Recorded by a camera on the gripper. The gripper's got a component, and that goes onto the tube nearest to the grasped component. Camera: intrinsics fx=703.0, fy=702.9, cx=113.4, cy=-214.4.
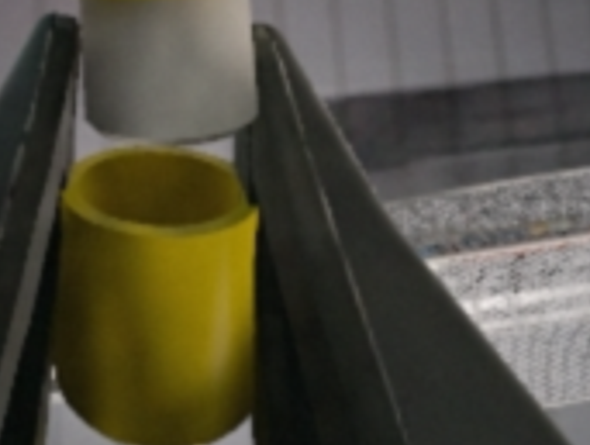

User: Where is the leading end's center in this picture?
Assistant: (159, 185)
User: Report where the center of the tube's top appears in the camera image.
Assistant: (170, 119)
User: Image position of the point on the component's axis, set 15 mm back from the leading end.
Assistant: (158, 310)
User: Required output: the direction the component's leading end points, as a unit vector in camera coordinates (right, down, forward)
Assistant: [0.02, -0.99, 0.11]
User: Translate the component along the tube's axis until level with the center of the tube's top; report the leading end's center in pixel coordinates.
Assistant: (154, 89)
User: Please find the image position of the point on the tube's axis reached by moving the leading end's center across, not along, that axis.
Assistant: (177, 231)
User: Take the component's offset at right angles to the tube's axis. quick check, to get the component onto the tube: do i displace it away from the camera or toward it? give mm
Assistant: toward the camera, 12.6 mm
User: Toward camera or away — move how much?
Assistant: 12.6 mm toward the camera.
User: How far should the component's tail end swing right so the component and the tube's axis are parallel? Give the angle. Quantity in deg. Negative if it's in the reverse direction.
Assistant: 4
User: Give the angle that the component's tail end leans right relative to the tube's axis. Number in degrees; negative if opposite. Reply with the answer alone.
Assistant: -4
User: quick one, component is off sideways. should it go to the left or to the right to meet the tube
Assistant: to the right
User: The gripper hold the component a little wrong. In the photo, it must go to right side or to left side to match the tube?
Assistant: Right side
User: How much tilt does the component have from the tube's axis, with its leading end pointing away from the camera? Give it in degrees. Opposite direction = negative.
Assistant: -2
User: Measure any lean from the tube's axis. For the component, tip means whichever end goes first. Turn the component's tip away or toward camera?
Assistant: away
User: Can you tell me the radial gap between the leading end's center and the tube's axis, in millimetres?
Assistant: 12.7
